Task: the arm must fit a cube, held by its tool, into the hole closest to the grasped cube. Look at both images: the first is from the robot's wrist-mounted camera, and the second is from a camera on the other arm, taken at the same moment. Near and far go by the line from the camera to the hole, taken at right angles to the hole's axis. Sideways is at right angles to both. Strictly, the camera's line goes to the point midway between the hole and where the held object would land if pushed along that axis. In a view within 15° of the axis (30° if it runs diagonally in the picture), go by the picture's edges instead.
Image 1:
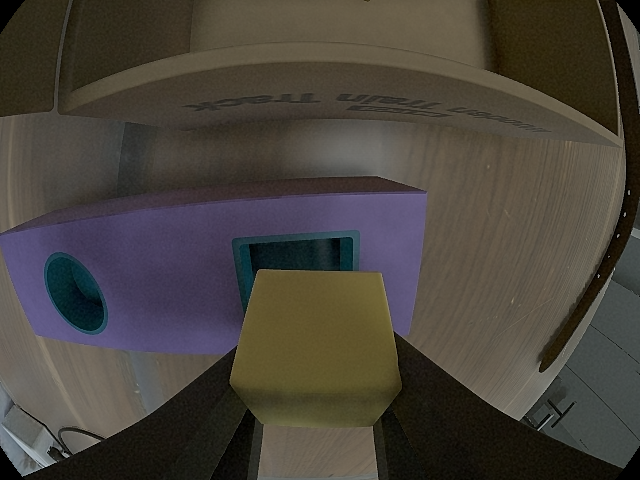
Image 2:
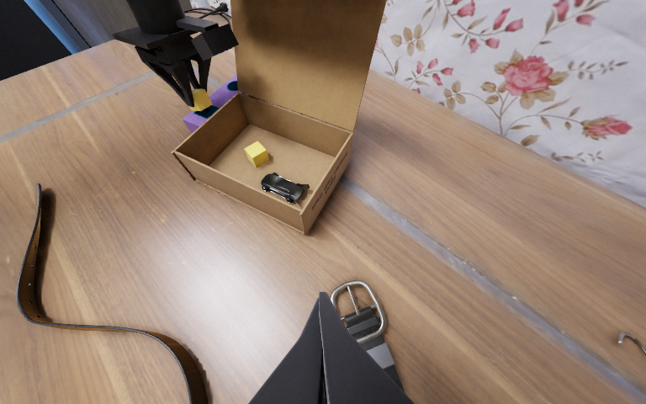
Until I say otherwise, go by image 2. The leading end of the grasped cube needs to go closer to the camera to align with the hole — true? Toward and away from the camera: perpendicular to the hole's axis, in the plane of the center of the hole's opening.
no

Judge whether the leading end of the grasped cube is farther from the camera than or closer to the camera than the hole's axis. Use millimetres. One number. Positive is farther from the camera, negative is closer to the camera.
-2

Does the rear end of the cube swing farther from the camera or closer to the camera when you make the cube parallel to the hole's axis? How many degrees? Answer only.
20° closer

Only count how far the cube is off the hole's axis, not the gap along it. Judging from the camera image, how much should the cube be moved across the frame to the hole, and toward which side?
4 mm toward the right

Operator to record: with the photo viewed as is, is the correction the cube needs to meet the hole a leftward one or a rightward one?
Rightward

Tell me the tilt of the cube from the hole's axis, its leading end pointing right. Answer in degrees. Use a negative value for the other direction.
1

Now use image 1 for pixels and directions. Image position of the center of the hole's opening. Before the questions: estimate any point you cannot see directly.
[299, 291]

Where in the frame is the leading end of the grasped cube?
[319, 308]

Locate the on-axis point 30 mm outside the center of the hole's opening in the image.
[312, 378]

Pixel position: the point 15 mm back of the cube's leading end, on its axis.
[317, 365]

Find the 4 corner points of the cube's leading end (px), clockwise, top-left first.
[257, 267], [381, 269], [365, 336], [272, 334]

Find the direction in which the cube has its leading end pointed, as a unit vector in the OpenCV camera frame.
[0.02, -0.60, 0.80]

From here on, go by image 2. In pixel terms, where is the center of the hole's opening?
[206, 110]

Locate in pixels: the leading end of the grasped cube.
[202, 107]

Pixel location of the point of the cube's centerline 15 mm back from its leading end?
[197, 98]

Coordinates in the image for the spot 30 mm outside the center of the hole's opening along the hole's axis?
[197, 94]

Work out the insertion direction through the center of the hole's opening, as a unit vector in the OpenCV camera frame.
[0.01, 0.50, 0.86]

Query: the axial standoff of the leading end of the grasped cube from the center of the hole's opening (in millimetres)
8

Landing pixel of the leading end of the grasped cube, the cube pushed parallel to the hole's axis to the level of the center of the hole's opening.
[204, 111]

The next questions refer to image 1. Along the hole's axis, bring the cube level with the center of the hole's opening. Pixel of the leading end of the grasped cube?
[314, 290]
